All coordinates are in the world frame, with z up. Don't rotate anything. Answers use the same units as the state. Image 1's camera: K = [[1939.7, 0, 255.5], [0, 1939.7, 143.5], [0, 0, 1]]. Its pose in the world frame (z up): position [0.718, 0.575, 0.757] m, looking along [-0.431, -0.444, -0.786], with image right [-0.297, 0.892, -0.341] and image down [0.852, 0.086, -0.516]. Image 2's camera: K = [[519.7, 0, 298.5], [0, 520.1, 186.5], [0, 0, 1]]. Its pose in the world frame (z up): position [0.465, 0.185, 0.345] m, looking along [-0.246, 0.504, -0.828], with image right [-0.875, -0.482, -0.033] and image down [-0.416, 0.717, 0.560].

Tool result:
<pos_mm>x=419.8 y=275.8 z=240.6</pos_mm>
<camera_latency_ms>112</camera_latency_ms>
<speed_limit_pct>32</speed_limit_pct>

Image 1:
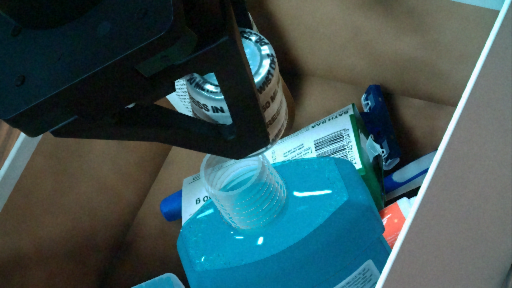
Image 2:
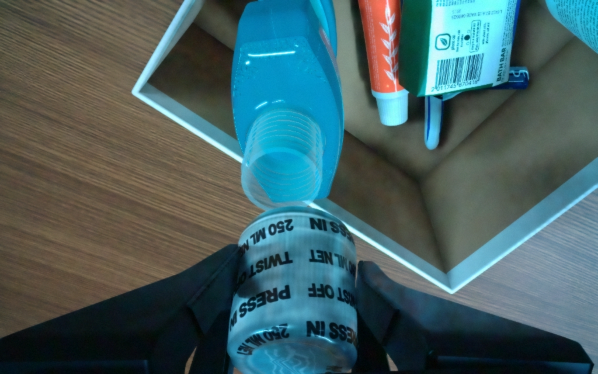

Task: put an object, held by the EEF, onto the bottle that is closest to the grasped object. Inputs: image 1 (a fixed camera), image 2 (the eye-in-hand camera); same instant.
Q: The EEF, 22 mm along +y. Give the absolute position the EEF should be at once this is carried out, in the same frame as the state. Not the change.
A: x=419.8 y=297.8 z=240.6
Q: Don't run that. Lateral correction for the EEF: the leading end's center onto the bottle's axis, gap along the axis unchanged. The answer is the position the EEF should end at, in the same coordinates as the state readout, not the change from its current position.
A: x=429.5 y=269.1 z=240.6
